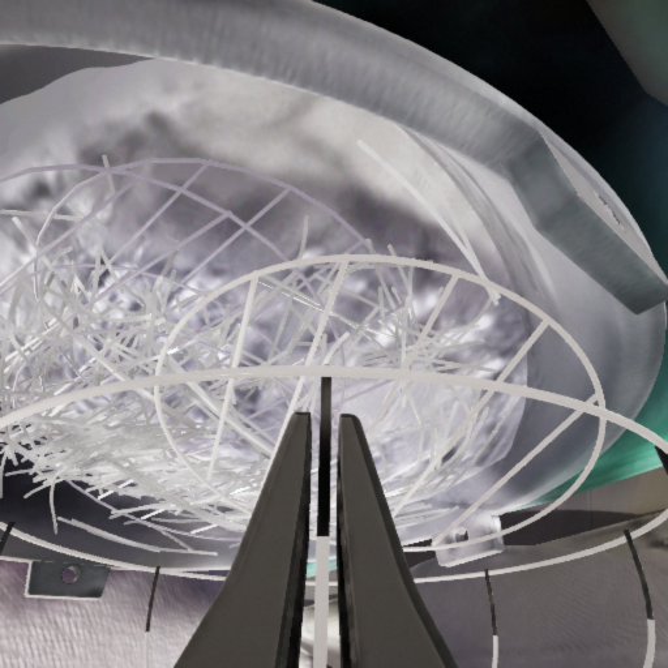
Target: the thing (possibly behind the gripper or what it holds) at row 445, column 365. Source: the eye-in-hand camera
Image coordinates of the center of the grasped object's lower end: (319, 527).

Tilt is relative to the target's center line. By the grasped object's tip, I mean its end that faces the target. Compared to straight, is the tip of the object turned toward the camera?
Yes
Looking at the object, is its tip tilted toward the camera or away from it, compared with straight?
toward
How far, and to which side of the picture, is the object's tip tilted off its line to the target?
8° to the left
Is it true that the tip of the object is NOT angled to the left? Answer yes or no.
no
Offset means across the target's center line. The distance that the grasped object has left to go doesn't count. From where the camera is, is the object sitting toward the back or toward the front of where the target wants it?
back
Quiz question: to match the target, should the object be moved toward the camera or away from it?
Toward it
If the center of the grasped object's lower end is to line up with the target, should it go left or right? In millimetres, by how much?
right, 14.5 mm
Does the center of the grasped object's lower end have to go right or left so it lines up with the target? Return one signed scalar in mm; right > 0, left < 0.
14.5
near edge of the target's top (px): (397, 259)
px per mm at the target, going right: 2.3
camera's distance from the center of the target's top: 21.6 cm
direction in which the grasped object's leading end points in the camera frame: [0.01, -0.82, 0.58]
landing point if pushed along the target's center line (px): (330, 457)
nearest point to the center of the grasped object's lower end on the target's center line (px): (358, 516)
